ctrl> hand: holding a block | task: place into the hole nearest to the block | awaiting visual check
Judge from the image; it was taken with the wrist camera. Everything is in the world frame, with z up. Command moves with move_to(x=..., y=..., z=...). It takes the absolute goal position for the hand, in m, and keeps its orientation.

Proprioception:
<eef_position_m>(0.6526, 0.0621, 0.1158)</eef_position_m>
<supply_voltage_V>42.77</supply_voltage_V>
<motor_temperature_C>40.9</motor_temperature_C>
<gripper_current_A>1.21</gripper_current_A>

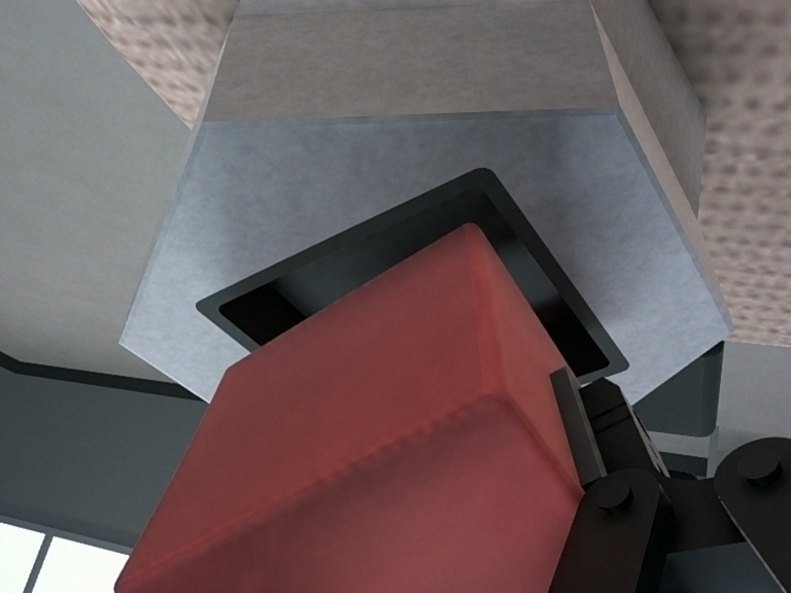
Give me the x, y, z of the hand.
(0.6526, 0.0621, 0.1158)
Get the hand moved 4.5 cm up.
move_to(x=0.6526, y=0.0621, z=0.1608)
